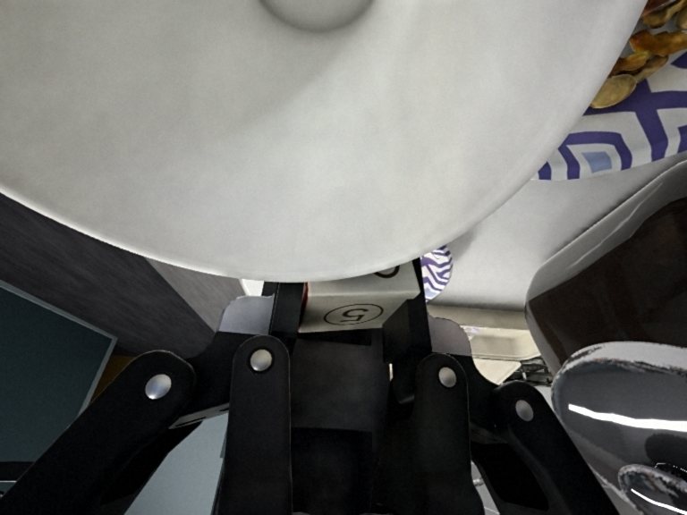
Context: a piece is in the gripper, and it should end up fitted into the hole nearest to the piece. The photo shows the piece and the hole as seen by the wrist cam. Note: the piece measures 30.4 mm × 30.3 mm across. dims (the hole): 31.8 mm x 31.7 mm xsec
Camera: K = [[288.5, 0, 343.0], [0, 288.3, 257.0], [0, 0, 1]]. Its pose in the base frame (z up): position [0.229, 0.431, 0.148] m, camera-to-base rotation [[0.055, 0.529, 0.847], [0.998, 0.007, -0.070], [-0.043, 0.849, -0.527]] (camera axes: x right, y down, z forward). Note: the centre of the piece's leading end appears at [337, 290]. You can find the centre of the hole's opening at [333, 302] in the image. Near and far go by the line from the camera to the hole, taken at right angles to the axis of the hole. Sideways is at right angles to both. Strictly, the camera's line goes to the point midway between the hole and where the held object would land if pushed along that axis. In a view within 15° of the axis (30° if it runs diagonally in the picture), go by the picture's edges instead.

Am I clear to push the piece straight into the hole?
No. Twist the piece 10° clockwise, as seen from its rear end. Then push it straight in.
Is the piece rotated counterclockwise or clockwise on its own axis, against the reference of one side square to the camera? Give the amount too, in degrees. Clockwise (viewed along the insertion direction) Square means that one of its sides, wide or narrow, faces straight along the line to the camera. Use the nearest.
29° counterclockwise
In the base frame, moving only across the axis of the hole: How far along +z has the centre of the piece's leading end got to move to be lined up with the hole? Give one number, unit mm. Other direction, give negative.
0.3
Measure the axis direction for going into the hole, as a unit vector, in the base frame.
[0.97, -0.26, 0.00]
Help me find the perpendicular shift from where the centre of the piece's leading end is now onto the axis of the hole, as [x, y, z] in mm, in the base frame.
[0.1, 0.3, 0.3]
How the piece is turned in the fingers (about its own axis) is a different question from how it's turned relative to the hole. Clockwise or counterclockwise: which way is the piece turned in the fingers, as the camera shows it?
counterclockwise
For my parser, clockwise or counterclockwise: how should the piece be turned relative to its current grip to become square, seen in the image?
clockwise
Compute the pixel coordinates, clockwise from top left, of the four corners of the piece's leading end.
[294, 254], [369, 254], [384, 328], [297, 333]
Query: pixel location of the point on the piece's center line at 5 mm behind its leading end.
[340, 284]
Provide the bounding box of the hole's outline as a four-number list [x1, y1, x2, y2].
[286, 262, 371, 346]
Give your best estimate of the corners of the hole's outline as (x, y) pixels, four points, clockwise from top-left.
[298, 262], [371, 272], [371, 346], [286, 337]
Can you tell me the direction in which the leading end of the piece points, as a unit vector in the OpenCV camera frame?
[-0.21, 0.51, 0.83]
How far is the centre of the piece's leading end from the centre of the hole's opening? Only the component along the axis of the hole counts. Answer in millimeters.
10.9 mm
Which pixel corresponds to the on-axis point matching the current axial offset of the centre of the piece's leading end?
[338, 290]
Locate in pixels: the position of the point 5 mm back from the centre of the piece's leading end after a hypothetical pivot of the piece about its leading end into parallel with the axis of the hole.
[340, 284]
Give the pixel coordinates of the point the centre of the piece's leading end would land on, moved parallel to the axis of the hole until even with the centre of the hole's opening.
[332, 301]
